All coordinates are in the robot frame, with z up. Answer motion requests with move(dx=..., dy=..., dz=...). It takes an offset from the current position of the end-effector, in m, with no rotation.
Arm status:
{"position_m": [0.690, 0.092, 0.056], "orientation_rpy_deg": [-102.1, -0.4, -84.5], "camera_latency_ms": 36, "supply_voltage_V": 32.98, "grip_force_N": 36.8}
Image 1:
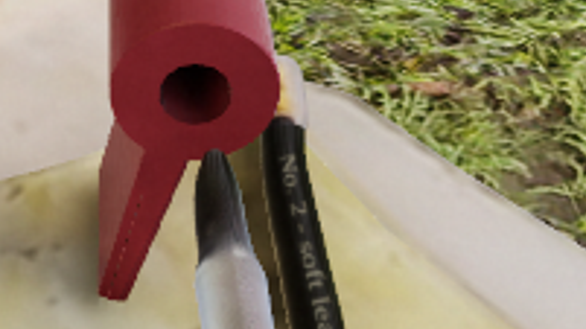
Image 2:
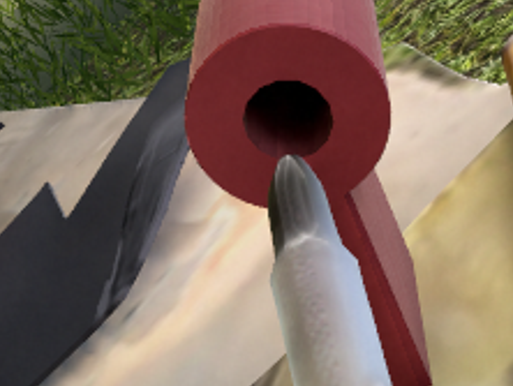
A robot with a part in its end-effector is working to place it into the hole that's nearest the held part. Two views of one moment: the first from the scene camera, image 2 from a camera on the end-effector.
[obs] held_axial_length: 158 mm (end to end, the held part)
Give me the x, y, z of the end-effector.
[0.690, 0.092, 0.056]
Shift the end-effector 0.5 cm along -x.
move(dx=-0.005, dy=0.000, dz=0.000)
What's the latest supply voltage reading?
32.98 V
